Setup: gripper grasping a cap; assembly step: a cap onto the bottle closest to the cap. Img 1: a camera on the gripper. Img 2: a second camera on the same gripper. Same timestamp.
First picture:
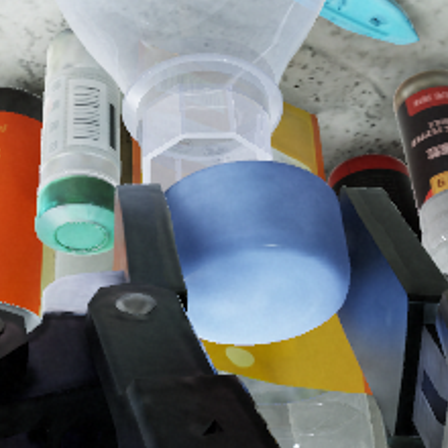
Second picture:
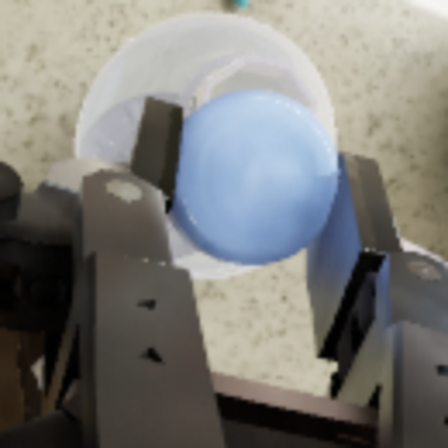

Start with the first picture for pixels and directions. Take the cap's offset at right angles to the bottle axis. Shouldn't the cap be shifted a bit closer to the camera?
No
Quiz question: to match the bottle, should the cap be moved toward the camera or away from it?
Away from it
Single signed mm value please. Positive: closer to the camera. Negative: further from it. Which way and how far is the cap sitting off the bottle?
16
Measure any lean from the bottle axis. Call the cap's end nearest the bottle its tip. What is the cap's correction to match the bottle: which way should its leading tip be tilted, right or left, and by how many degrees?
Right, 2 degrees
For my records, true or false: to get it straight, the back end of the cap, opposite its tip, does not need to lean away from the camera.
False
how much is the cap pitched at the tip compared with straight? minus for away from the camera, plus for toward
-2°
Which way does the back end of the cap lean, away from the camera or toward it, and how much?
Toward the camera, 2 degrees.
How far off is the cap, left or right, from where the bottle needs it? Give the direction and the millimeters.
6 mm right
